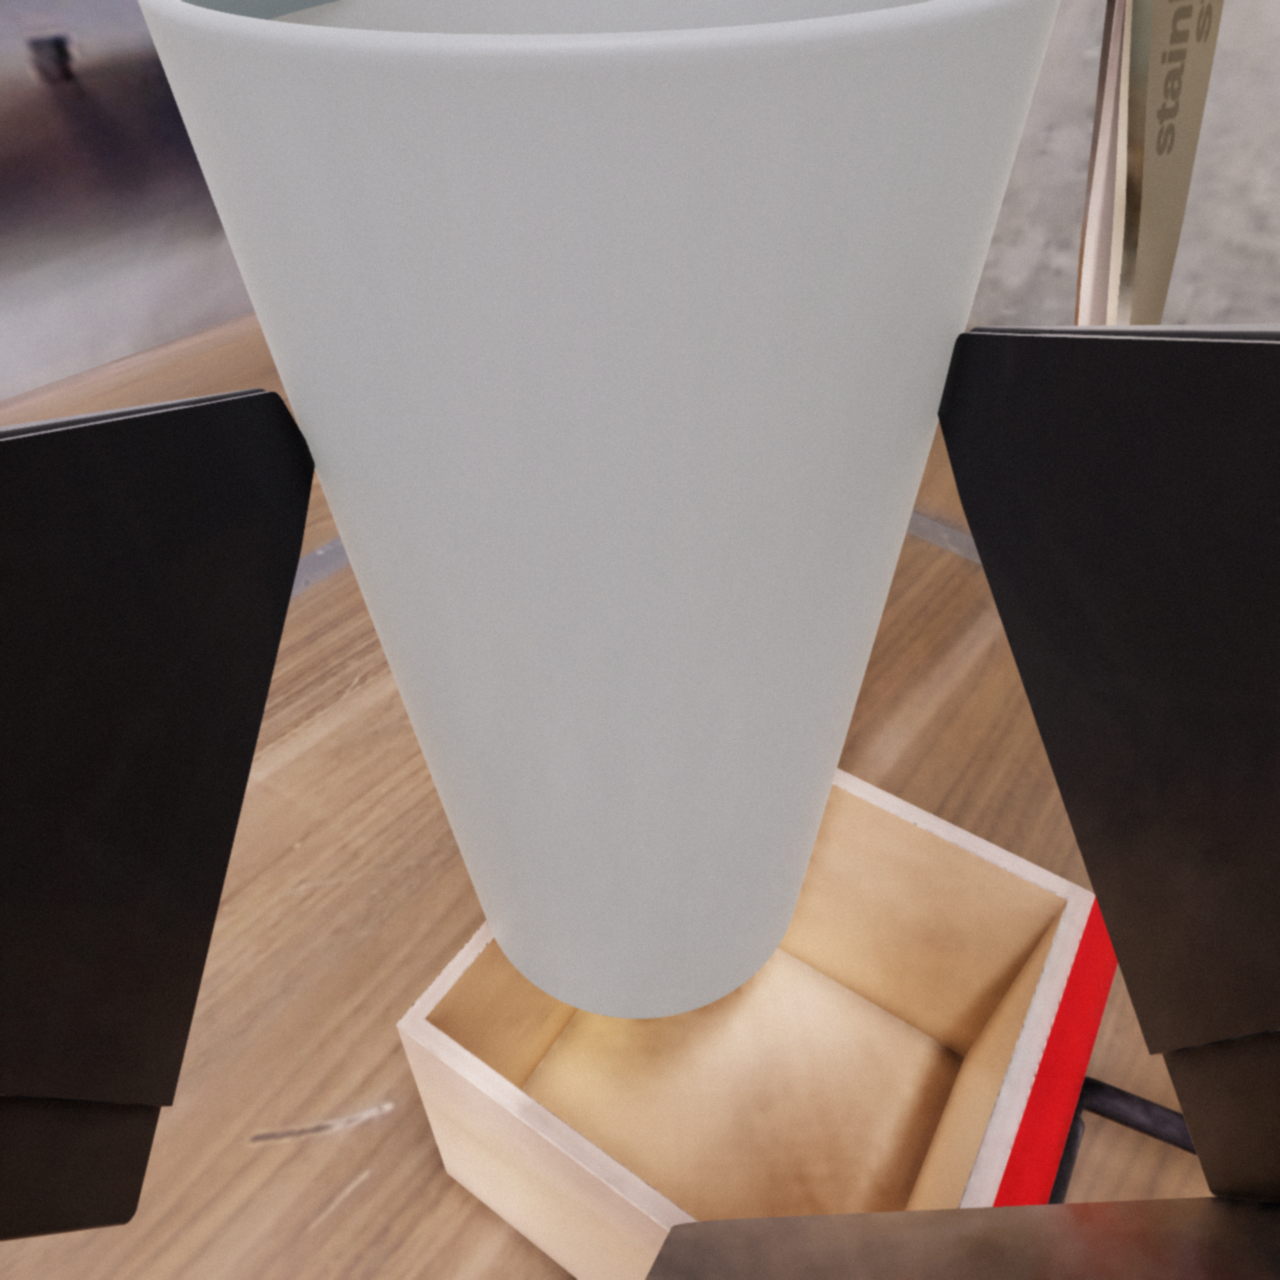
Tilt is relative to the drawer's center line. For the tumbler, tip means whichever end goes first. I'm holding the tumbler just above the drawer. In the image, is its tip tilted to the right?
Yes

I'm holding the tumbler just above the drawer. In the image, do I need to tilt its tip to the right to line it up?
No

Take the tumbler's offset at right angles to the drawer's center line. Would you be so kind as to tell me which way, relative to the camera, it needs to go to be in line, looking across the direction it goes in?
Toward the camera

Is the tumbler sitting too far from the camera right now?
Yes

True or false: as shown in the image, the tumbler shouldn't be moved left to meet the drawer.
True
